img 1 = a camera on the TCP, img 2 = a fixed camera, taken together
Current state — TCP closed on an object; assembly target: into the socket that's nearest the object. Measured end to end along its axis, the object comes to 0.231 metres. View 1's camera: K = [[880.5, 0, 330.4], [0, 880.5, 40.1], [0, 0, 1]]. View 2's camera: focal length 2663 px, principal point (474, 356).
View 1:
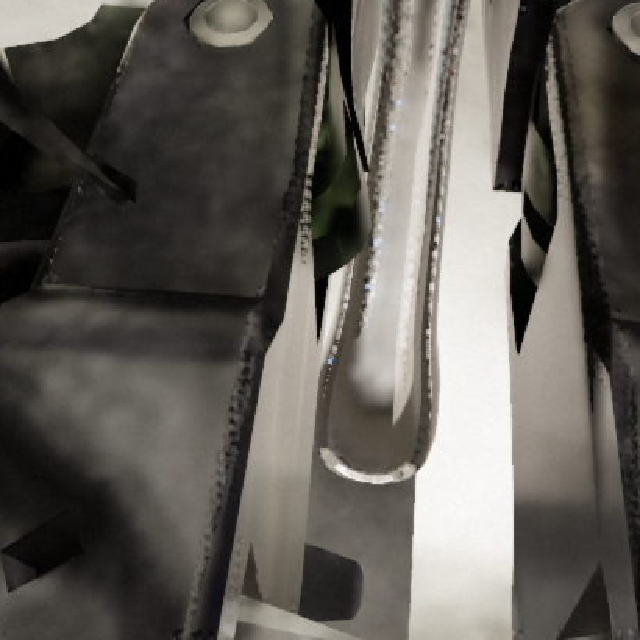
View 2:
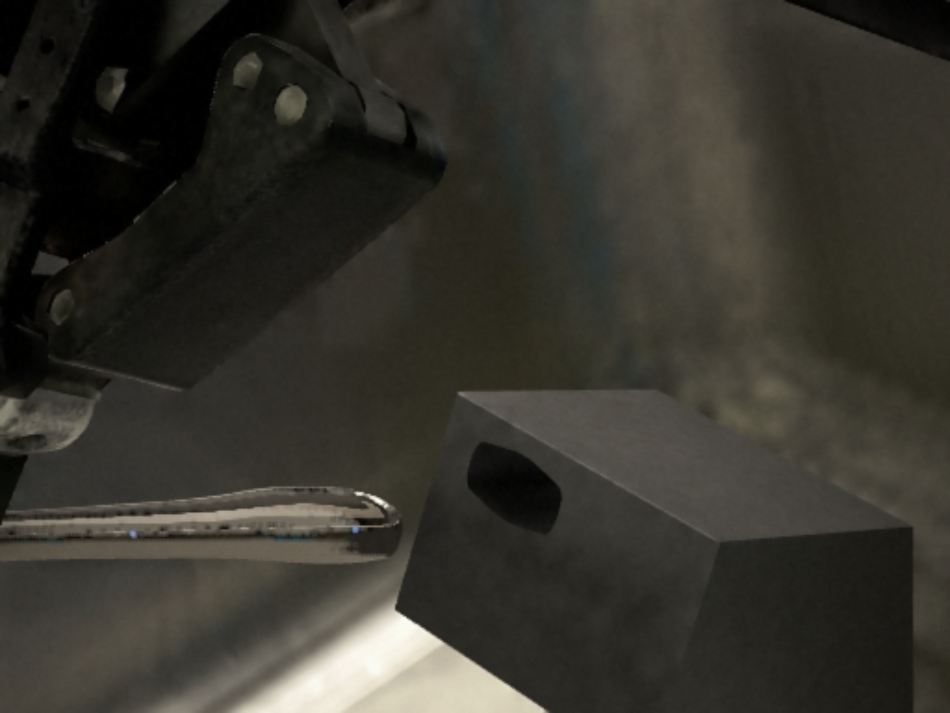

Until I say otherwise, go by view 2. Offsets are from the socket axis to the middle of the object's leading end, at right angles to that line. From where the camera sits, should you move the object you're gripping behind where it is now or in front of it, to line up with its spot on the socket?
In front
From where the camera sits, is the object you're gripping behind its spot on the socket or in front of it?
Behind
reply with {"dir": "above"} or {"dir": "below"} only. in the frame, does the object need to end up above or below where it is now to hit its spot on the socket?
{"dir": "above"}
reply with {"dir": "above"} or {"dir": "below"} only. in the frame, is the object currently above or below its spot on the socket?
{"dir": "below"}
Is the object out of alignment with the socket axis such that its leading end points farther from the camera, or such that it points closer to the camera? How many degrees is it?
1° farther
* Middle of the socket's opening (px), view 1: (295, 580)
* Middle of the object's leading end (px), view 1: (367, 465)
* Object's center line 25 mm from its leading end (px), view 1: (378, 375)
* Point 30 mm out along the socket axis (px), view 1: (301, 482)
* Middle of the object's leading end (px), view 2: (385, 521)
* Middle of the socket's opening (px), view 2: (513, 487)
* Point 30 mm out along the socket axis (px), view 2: (400, 493)
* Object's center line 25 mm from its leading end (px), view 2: (287, 525)
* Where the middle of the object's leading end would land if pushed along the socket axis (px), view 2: (461, 517)
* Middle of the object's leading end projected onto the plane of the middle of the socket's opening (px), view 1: (358, 529)
